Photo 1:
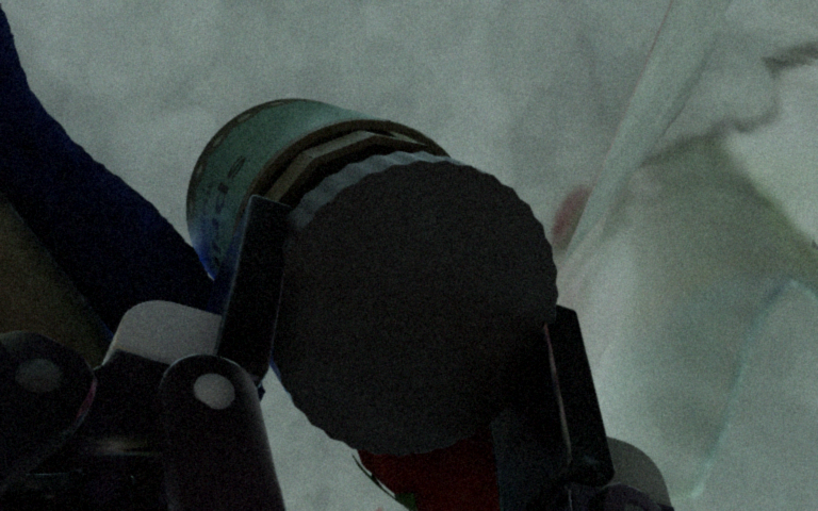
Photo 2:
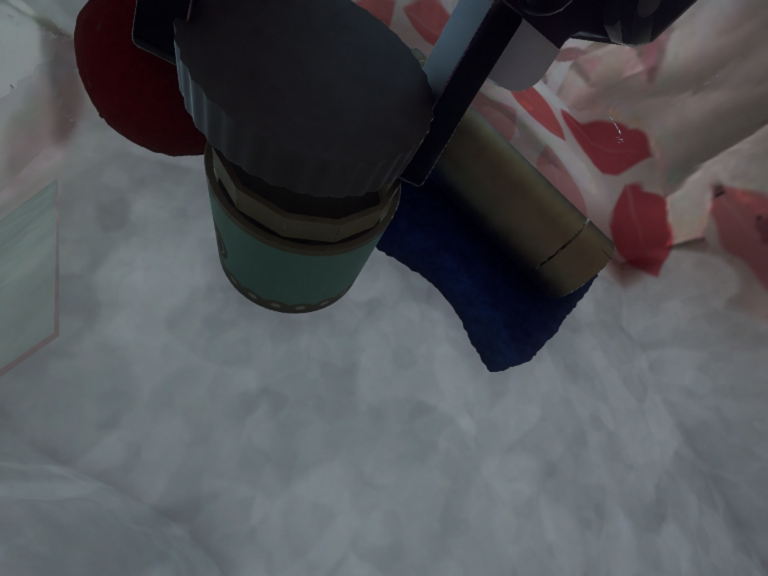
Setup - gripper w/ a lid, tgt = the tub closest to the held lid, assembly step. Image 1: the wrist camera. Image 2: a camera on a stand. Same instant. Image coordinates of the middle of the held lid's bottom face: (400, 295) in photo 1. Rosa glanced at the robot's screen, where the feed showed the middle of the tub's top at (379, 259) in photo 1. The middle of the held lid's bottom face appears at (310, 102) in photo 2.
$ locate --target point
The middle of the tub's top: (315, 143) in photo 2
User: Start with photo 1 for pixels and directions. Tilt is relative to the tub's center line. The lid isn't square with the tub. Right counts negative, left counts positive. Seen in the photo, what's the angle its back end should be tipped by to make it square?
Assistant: -4°

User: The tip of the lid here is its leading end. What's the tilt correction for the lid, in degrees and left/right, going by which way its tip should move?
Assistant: 4° left

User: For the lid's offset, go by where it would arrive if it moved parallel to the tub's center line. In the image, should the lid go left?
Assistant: Yes

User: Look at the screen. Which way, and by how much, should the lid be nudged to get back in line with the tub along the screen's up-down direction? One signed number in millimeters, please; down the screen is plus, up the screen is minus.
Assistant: -4.8 mm

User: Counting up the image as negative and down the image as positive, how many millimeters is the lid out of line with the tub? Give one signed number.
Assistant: +4.8 mm
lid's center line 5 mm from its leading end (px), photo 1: (411, 304)
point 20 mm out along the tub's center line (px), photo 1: (429, 290)
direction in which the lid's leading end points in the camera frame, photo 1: [-0.35, -0.25, 0.90]
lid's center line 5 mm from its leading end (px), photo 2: (315, 82)
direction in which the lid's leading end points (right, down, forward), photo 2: [-0.36, 0.40, 0.84]
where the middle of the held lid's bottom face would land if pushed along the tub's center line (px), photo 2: (306, 127)
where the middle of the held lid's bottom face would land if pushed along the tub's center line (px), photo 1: (385, 285)

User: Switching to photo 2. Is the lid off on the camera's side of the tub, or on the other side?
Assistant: the other side

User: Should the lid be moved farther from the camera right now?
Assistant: No
